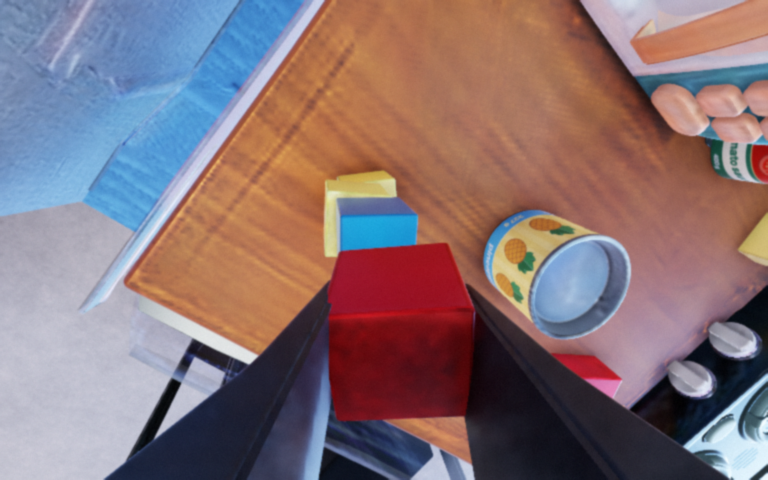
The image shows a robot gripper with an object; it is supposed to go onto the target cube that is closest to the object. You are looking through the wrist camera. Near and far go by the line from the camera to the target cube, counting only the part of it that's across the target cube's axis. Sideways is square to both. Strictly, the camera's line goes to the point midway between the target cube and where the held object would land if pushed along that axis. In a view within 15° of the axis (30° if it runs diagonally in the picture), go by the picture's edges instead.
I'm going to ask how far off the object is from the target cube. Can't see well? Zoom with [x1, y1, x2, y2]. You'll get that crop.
[270, 100, 580, 410]
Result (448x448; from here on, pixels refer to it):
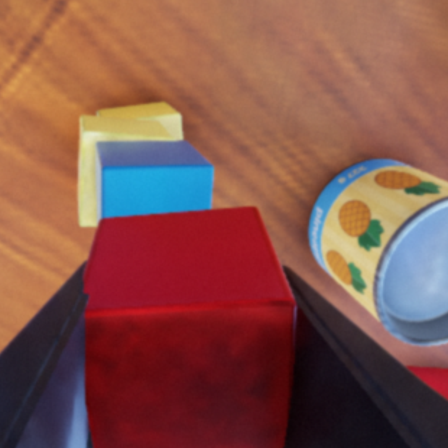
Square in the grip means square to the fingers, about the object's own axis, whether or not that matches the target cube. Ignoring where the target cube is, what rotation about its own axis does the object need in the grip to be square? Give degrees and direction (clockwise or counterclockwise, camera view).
7° clockwise
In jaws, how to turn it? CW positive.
+7°
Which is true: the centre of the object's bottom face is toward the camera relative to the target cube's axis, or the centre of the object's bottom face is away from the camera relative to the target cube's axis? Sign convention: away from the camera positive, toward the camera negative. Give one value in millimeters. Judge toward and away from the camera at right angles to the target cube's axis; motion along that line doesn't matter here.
-1.6
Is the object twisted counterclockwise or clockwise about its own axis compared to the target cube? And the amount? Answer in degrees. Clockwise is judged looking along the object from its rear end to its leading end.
Counterclockwise, 6 deg
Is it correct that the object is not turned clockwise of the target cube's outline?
Yes
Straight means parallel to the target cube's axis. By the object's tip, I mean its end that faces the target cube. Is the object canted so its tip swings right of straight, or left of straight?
Right
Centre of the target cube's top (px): (157, 219)
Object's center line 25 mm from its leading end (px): (187, 370)
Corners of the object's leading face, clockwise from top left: (97, 215), (260, 204), (259, 332), (115, 341)
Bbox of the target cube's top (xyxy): [100, 164, 214, 273]
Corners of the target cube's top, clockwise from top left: (100, 166), (214, 164), (208, 267), (102, 273)
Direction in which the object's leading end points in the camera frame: [0.00, -0.42, 0.91]
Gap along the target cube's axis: 33.6 mm
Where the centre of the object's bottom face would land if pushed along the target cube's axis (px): (153, 215)
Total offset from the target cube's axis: 1.7 mm
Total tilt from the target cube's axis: 12 deg
